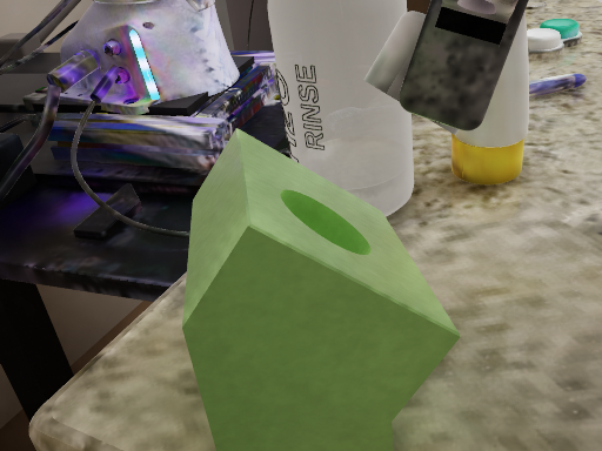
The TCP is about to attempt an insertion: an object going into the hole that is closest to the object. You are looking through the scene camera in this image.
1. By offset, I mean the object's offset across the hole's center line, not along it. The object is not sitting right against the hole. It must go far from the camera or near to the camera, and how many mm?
Near to the camera, by 2.8 mm.

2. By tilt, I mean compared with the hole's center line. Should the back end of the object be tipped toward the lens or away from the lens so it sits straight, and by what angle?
Toward the lens, 2°

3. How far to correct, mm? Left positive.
1.2 mm

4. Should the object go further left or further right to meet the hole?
left

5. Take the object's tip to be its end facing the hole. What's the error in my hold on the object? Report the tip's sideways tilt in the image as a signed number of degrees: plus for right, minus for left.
3°

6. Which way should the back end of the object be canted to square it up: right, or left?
It should be canted right.
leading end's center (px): (409,107)
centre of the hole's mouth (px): (326,221)
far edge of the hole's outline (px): (333,211)
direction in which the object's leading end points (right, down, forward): [-0.50, 0.83, 0.24]
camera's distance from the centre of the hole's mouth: 18.9 cm
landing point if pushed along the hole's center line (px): (330,221)
